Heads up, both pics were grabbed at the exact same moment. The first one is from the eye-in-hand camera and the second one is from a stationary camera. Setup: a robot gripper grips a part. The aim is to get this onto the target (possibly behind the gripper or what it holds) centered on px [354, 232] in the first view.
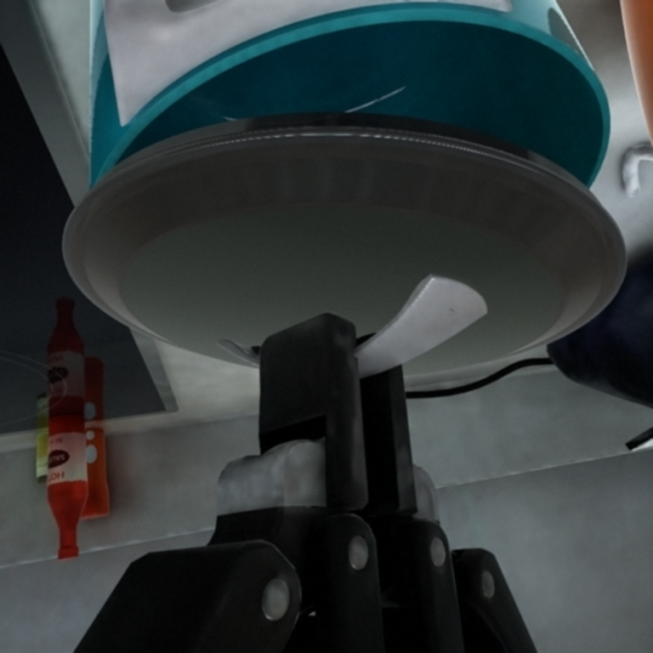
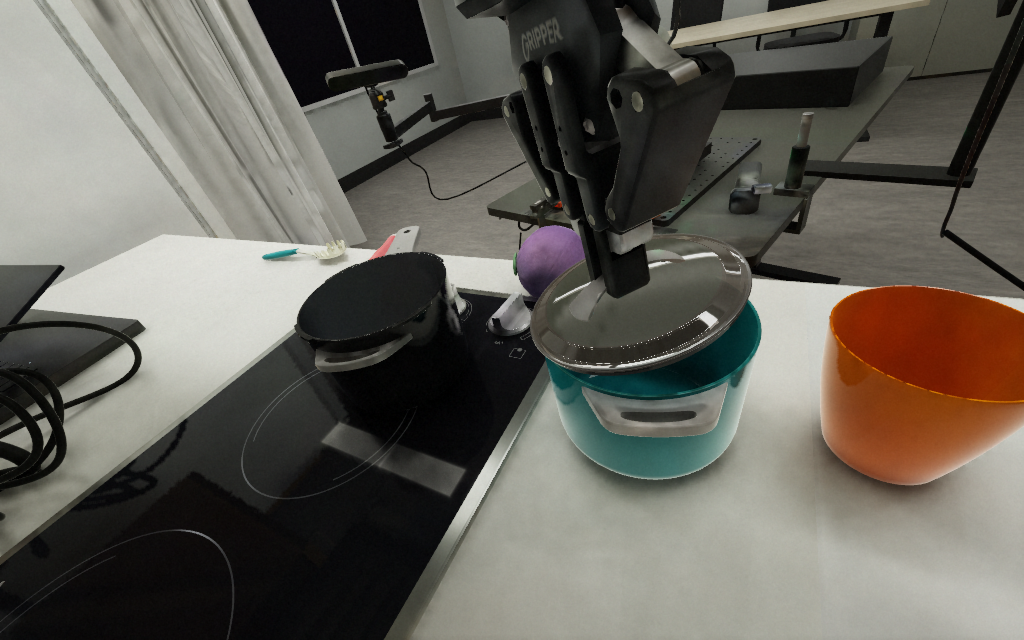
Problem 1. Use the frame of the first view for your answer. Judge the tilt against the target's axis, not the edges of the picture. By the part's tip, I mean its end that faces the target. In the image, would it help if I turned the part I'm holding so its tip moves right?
No

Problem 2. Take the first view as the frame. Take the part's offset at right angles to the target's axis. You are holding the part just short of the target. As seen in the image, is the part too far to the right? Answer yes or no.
No
